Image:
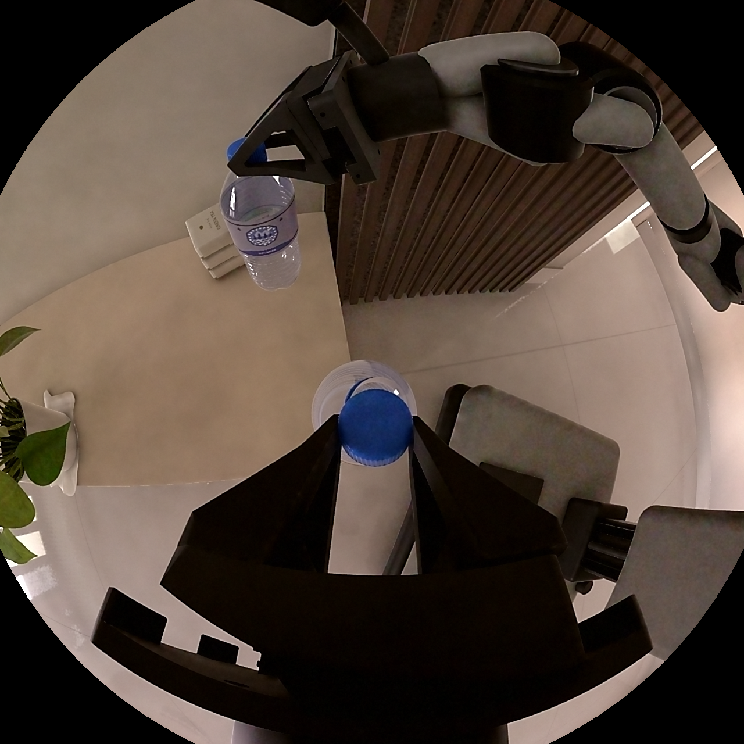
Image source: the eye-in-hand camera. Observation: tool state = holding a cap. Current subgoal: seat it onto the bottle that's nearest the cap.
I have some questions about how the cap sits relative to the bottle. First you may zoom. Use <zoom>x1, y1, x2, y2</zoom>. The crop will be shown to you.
<zoom>270, 350, 450, 530</zoom>
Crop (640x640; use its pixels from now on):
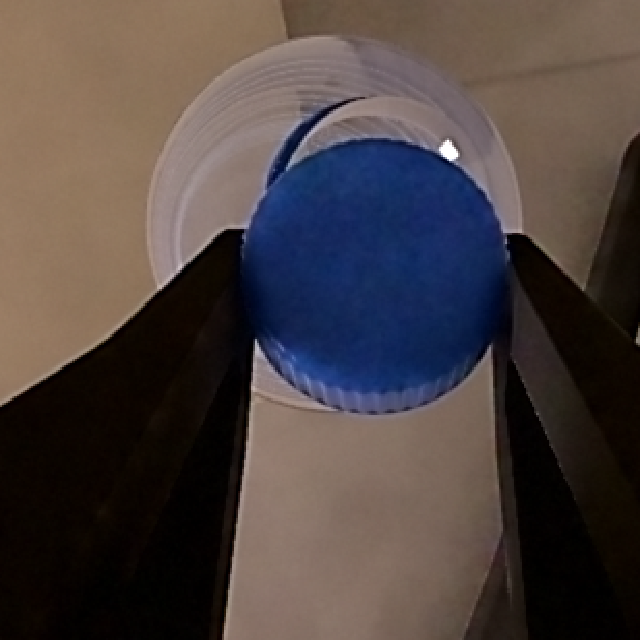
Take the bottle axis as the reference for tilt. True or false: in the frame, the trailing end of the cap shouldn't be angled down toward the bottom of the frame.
False
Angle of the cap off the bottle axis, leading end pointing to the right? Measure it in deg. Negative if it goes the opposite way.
+8
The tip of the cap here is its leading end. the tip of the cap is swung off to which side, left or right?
right
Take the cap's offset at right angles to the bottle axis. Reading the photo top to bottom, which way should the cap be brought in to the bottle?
Toward the top
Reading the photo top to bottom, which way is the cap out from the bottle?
Toward the bottom
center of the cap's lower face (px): (374, 290)
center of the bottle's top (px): (389, 197)
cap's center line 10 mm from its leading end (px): (374, 265)
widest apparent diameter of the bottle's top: 206 px
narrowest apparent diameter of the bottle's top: 200 px
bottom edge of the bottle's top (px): (389, 301)
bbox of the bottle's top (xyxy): [287, 97, 487, 299]
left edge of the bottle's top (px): (285, 195)
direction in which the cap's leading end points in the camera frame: [0.01, 0.46, 0.89]
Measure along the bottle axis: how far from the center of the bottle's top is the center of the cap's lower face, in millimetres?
Can't tell exactly when looking along the axis: probably 4 to 18 mm. A look from the side would help.
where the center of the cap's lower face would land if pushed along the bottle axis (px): (365, 289)
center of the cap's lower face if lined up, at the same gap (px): (399, 192)
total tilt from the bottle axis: 18°
